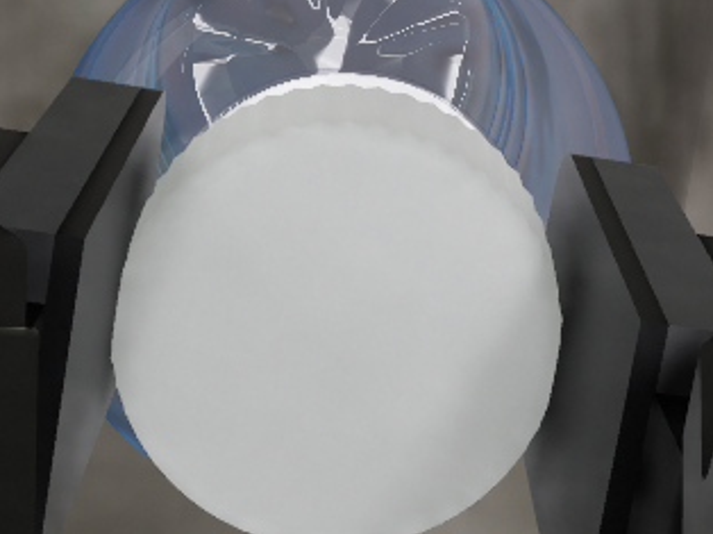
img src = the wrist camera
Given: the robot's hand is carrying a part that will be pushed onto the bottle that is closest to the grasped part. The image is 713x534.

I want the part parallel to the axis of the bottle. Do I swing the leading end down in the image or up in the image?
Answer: down
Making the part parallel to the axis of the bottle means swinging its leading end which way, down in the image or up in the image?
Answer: down
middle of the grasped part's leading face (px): (340, 289)
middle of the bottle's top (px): (341, 263)
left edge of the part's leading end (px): (125, 290)
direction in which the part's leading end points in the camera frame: [-0.05, -0.18, 0.98]
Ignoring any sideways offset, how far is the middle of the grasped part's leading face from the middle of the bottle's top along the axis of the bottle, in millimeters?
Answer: Unclear from nearly end-on: about 4 to 19 mm. A side view would help.
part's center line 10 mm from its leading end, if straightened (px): (343, 324)
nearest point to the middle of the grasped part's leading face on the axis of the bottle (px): (343, 288)
